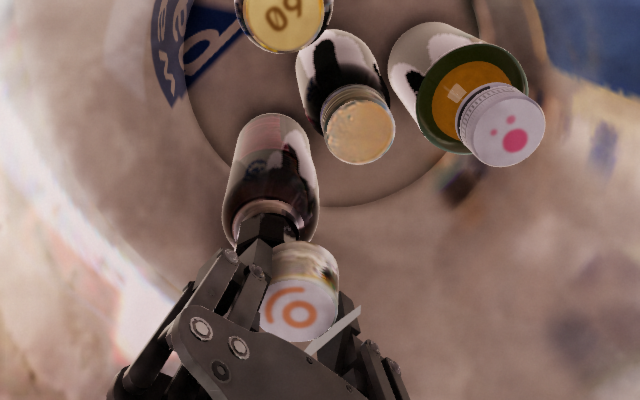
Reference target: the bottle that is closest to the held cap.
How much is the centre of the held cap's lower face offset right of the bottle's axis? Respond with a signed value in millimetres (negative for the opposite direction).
13.7
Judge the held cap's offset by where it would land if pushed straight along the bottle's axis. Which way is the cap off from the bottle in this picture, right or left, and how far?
Right, 13.7 mm
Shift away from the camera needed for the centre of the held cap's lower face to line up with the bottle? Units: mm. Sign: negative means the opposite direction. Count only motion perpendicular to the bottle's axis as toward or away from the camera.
3.0
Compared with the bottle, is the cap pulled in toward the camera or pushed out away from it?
Pulled in
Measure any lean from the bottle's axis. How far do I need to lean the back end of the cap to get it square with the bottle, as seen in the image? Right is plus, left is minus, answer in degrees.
4°
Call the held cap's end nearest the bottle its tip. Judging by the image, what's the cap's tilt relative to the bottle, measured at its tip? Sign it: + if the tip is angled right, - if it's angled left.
4°
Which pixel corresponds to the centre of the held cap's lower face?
(298, 275)
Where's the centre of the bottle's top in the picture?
(263, 261)
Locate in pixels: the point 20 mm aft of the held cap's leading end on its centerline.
(295, 309)
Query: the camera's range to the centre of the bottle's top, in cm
19.5 cm
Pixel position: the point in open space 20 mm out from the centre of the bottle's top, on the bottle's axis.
(261, 293)
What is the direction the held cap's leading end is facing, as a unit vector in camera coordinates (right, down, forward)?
[0.00, -0.46, 0.89]
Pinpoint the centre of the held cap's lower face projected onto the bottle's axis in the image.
(262, 280)
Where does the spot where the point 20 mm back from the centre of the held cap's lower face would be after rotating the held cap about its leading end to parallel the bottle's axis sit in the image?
(299, 310)
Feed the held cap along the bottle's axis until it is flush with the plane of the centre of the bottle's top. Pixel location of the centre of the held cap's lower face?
(297, 256)
